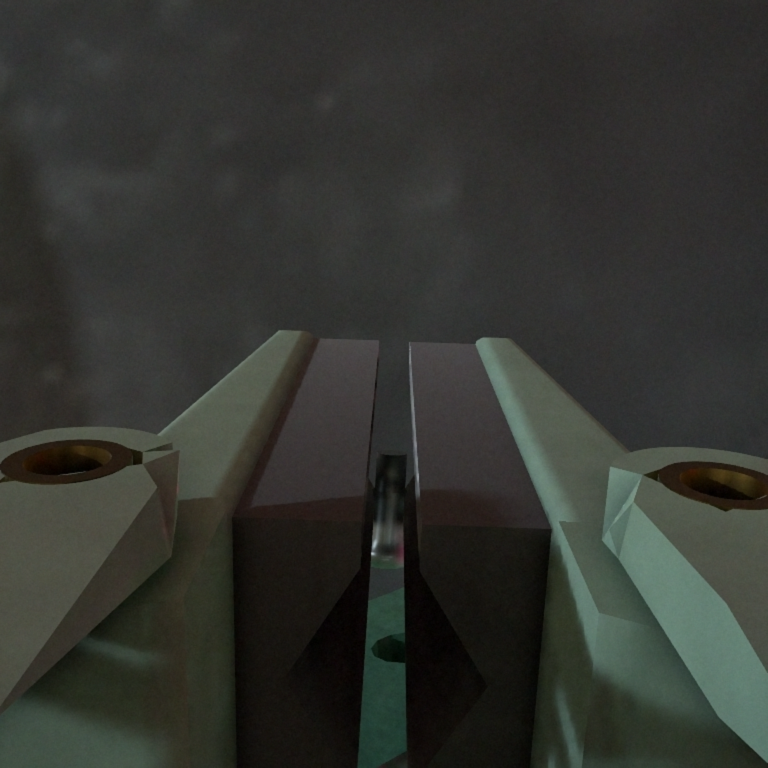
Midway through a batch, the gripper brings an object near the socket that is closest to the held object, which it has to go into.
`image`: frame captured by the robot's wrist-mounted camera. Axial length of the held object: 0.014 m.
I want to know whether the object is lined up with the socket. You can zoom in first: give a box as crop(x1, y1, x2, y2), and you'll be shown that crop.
crop(240, 320, 600, 680)
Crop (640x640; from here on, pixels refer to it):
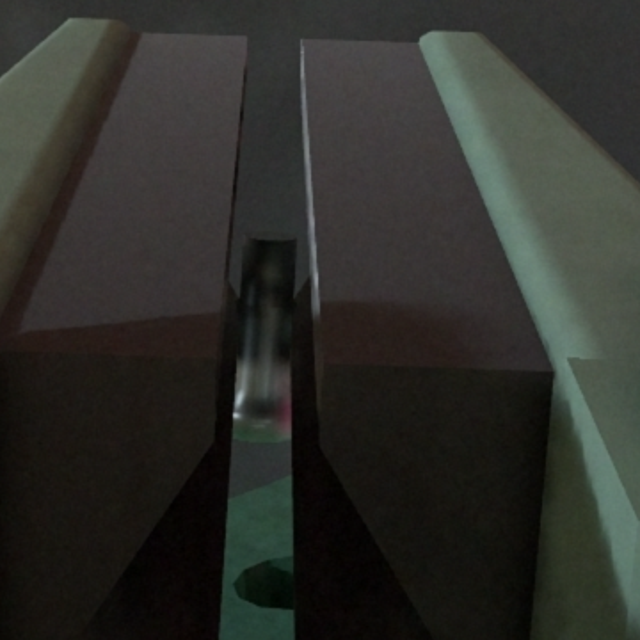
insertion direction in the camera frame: [0.08, 0.99, 0.12]
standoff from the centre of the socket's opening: 10 mm
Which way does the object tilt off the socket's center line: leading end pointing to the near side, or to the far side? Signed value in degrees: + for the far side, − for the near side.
-1
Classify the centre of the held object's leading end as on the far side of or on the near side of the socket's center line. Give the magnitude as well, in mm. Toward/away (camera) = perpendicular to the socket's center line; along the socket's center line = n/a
2 mm to the far side
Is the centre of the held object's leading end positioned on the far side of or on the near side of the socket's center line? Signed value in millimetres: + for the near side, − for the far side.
-2
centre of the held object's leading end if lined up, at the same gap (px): [284, 439]
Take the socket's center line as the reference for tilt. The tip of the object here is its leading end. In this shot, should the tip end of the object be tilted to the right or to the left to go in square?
It should be tilted to the right.
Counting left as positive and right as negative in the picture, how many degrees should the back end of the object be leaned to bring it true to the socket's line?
7°
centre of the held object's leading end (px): [259, 434]
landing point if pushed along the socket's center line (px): [270, 573]
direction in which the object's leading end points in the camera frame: [-0.05, 0.99, 0.09]
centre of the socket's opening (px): [295, 581]
